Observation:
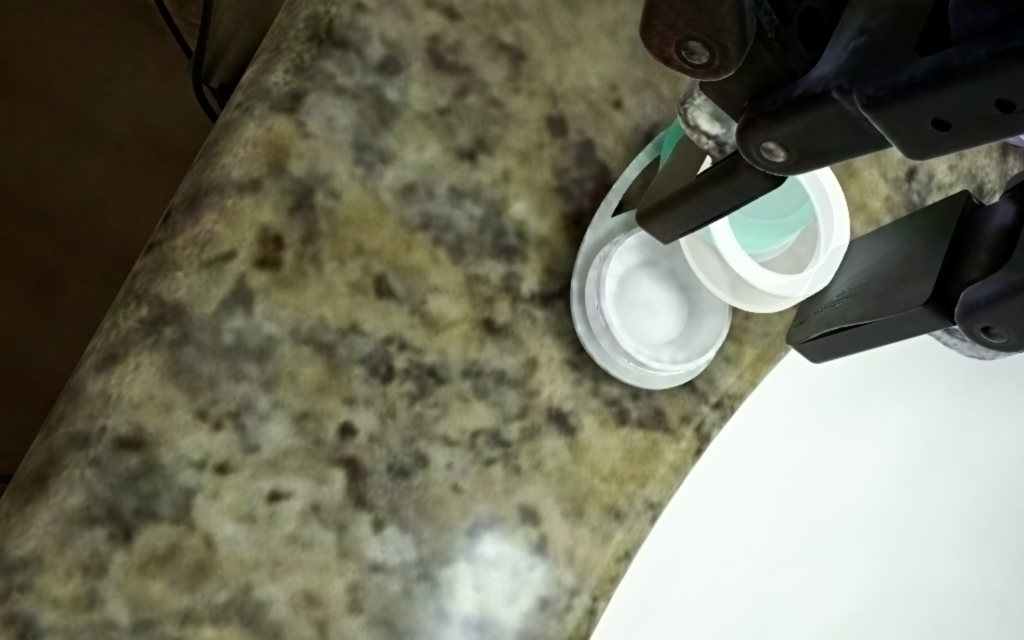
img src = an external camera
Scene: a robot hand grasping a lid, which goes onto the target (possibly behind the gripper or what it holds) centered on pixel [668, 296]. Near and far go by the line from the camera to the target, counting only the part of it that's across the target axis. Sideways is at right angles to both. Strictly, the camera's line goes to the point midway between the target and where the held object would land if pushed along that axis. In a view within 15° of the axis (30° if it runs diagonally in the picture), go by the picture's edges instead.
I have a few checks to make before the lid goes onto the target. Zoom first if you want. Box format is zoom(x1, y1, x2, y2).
zoom(500, 20, 950, 470)
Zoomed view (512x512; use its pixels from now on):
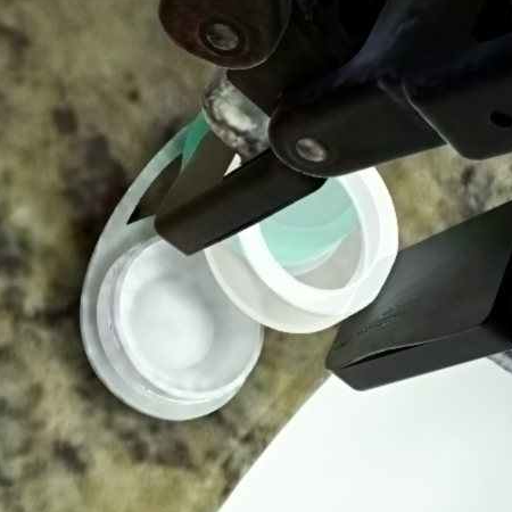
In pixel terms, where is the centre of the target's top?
(191, 314)
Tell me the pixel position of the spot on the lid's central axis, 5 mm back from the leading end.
(305, 226)
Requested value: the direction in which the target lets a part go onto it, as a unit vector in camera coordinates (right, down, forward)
[-0.39, 0.19, 0.90]
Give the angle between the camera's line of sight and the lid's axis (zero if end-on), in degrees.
37.6°
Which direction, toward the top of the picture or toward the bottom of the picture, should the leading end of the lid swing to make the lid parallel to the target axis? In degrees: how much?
Up, 0.3°
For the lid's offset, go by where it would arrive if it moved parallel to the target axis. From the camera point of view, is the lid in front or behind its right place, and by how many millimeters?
Behind, 17 mm
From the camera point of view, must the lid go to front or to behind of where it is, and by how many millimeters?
To front, 17 mm
